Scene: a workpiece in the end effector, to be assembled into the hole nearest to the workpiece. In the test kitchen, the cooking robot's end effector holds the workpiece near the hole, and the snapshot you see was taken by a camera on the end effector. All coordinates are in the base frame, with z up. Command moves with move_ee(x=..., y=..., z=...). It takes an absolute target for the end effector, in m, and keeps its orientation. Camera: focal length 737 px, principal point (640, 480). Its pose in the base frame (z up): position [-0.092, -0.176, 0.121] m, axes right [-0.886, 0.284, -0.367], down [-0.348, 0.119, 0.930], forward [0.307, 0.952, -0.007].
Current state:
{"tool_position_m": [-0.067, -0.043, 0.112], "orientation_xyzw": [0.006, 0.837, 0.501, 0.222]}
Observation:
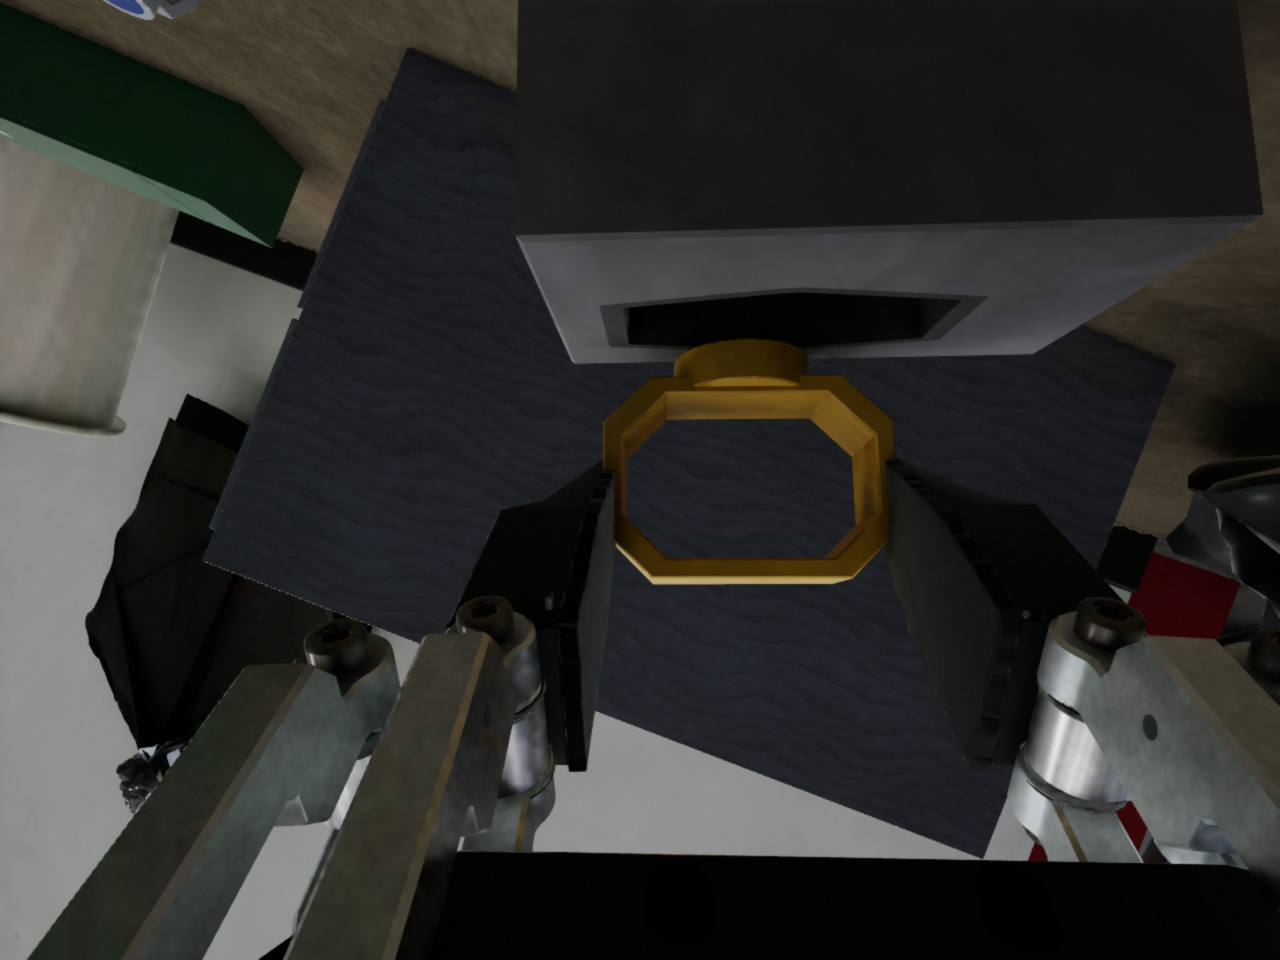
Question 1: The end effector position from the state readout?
[-0.067, -0.043, 0.112]

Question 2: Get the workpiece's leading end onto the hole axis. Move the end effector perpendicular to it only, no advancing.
move_ee(x=-0.075, y=-0.053, z=0.109)
